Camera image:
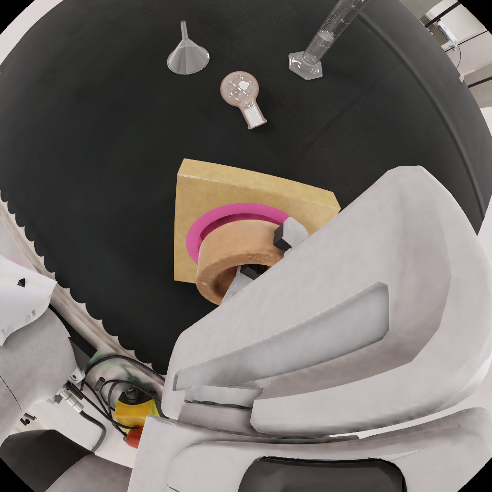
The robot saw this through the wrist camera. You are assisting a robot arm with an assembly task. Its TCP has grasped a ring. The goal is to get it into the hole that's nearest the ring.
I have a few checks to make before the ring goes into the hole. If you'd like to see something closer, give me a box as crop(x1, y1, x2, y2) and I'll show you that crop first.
crop(150, 150, 370, 370)
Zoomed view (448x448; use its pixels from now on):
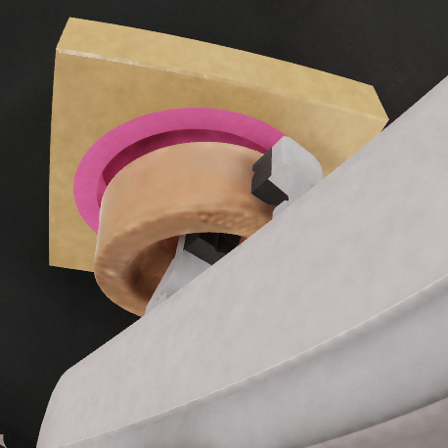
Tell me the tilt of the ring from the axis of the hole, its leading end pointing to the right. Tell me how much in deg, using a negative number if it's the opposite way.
-0.2
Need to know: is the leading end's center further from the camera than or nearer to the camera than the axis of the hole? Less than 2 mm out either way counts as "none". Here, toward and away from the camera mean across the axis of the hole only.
Nearer
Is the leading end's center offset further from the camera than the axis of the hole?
No
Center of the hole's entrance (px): [193, 202]
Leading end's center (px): [202, 215]
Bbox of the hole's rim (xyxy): [96, 129, 289, 255]
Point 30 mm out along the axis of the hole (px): [194, 260]
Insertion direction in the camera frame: [-0.02, -0.76, 0.65]
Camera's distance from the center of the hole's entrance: 20.0 cm
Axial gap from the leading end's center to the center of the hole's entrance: 17 mm
